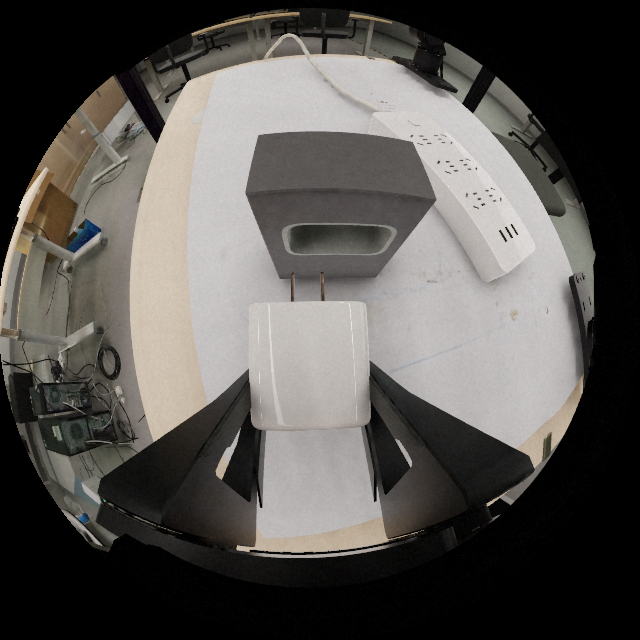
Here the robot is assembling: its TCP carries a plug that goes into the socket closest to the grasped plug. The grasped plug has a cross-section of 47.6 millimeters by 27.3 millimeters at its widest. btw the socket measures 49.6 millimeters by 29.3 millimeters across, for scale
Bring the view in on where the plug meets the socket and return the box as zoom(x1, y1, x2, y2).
zoom(130, 170, 460, 500)
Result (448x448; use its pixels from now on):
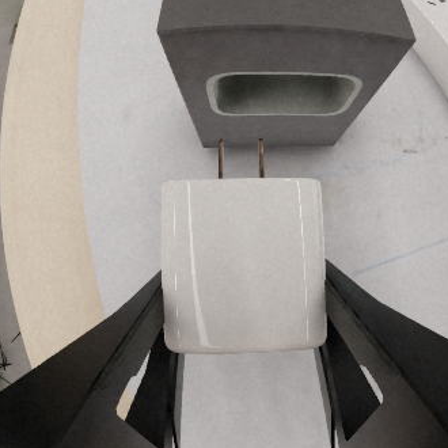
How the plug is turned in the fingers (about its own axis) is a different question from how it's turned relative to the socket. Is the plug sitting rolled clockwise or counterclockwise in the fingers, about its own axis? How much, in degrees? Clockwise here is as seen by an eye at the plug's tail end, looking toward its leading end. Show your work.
Across its leading end, its midline runs from (219,139) to (262,139)
Square in the fingers, that would run from (219,139) to (262,138)
So it's rolled about 1° clockwise
Final answer: 1° clockwise
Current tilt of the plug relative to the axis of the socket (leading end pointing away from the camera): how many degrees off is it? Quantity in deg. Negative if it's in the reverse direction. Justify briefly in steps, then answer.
If it were straight, the plug would be seen about 69° from end-on
It's seen about 68° from end-on
Its tail end leans 69 - 68 = 1° toward the camera, so its leading end points away from the camera
Final answer: 1
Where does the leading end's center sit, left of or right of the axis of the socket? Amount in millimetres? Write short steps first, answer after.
Leading end at (240,139), socket at (283,96)
Gap along the axis ≈ 17.8 mm
Pushed straight in, it lands at (240,93)
Its miss has a component of 43.4 px left
Scale that way ≈ 2.81 px/mm
Offset = 43.4 / 2.81 = 15.4 mm
Final answer: 15.4 mm left
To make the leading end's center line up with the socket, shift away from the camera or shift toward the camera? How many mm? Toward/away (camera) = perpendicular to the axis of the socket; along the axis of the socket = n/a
3.6 mm away
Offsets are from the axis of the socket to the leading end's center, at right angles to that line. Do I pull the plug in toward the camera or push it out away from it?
Push it out away from the camera, 3.6 mm.
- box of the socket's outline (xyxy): [213, 74, 355, 114]
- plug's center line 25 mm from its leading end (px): (242,214)
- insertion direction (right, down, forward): [-0.03, -0.99, 0.16]
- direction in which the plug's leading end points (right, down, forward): [-0.03, -0.98, 0.18]
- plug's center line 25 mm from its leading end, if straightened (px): (242,214)
